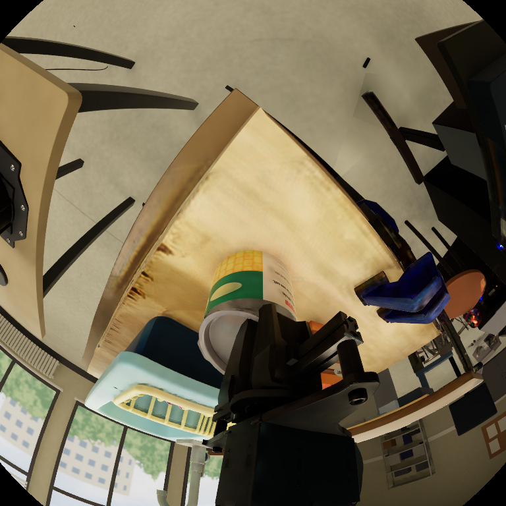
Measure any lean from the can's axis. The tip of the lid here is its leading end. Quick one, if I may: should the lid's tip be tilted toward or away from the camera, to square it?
Toward
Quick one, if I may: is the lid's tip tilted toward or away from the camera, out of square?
Away
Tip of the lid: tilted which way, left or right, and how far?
19.4° to the right
